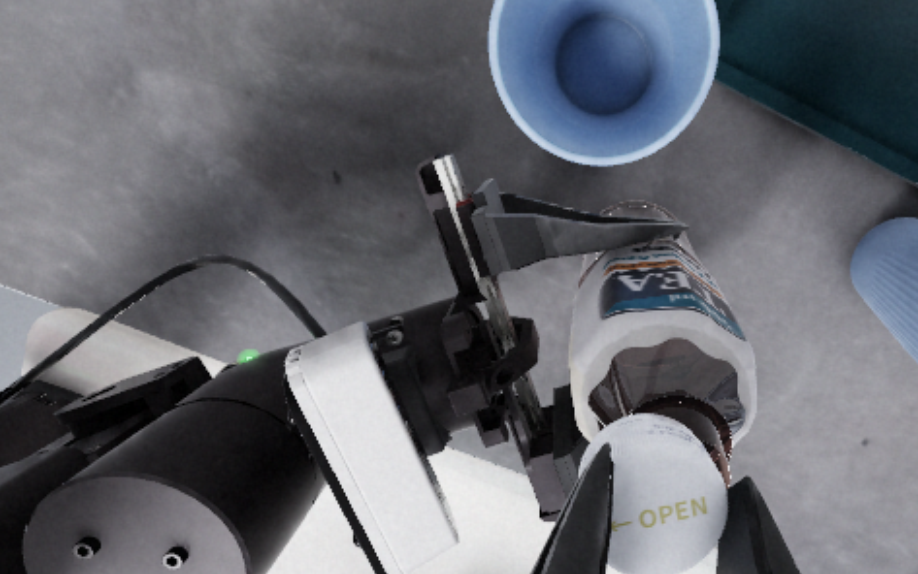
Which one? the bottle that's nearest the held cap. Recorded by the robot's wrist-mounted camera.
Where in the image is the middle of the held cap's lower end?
[643, 475]

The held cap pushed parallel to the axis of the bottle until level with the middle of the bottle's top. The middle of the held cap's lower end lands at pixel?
[641, 456]

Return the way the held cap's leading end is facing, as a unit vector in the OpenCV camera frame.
[-0.09, -0.12, 0.99]

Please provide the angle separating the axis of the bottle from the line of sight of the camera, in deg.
40°

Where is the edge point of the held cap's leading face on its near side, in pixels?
[632, 414]

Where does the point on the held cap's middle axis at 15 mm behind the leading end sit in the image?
[657, 514]

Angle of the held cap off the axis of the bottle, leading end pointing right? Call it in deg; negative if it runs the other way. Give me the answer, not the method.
-8

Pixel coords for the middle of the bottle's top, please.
[680, 480]

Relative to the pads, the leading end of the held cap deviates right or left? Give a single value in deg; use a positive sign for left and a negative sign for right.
+1

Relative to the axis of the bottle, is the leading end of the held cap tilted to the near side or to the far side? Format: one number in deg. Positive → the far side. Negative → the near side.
+9

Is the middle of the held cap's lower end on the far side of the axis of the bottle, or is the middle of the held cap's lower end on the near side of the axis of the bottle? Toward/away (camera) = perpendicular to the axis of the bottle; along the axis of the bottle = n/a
near side

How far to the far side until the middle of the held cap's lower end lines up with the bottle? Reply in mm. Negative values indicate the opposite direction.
+8
